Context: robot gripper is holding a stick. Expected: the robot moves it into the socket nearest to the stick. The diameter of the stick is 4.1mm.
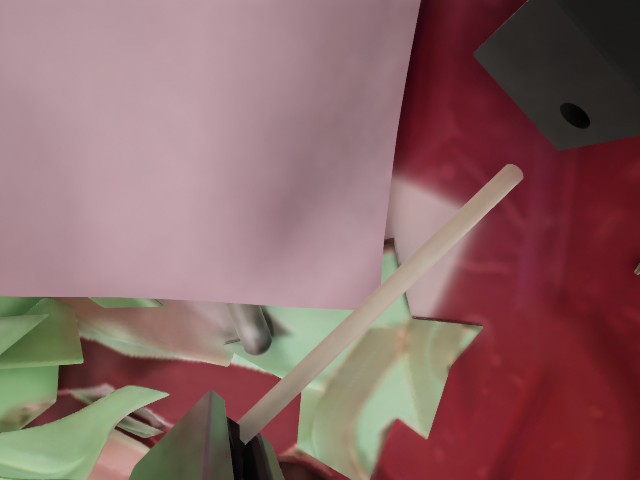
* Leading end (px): (515, 170)
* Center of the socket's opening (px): (574, 115)
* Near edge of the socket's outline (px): (581, 109)
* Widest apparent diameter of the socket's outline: 35 px
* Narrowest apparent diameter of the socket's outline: 19 px
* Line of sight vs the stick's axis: 63.2 degrees
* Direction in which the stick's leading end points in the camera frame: [0.73, -0.68, 0.05]
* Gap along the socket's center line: 15.1 mm
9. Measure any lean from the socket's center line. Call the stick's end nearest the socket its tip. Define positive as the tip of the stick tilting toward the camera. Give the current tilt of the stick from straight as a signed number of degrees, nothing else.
-7.4
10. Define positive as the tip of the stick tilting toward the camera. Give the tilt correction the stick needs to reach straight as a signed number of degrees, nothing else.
7.4
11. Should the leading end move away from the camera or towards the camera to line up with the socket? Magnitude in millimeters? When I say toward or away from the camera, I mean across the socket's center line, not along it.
Towards, 0.3 mm
